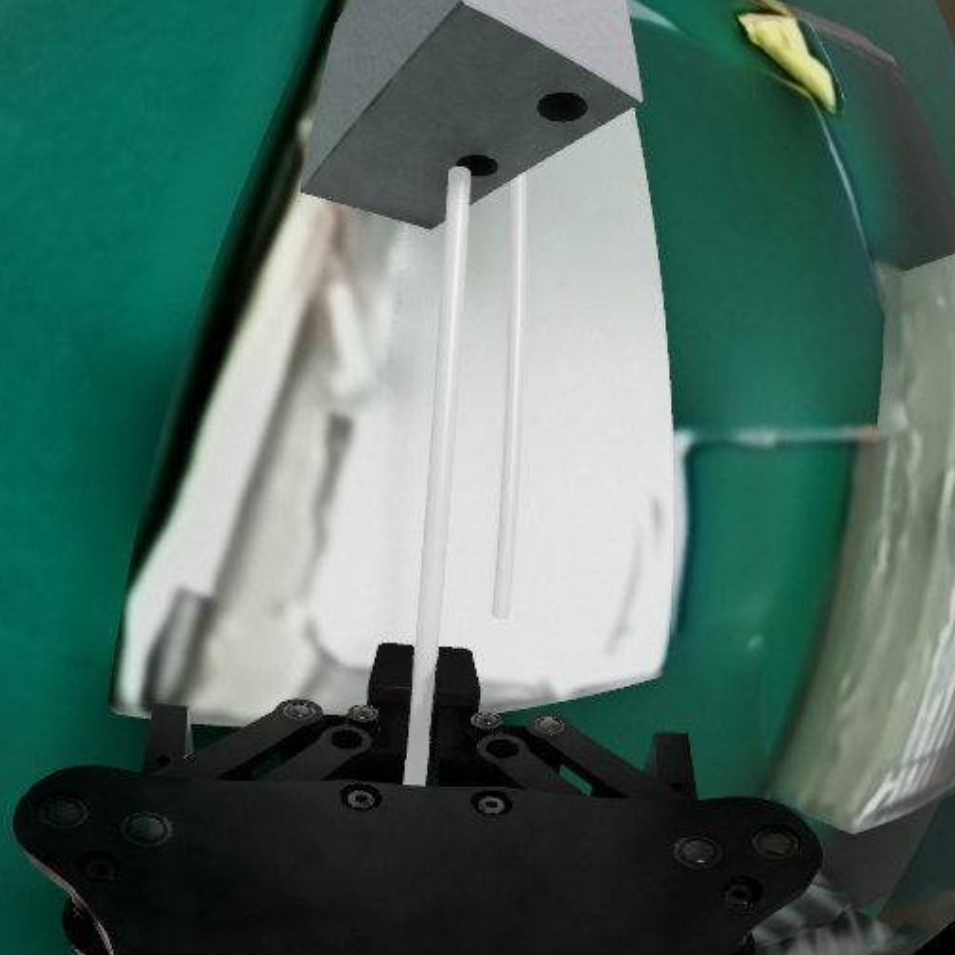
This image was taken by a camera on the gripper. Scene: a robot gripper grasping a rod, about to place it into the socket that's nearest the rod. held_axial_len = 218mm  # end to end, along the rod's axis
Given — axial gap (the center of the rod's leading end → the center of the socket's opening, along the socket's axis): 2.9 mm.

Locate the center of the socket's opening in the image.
(477, 166)
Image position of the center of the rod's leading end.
(459, 169)
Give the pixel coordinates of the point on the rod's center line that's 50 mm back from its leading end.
(444, 414)
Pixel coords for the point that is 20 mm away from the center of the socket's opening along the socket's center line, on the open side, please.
(473, 251)
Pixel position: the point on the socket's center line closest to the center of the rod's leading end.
(476, 177)
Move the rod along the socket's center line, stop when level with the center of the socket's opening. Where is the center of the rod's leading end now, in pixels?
(460, 158)
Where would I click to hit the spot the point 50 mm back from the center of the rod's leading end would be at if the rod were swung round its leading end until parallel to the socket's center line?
(443, 413)
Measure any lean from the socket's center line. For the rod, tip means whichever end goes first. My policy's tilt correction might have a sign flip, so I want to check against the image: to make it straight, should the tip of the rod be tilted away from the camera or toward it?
The tip should be tilted away from the camera.
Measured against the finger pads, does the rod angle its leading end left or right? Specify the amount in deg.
0 degrees
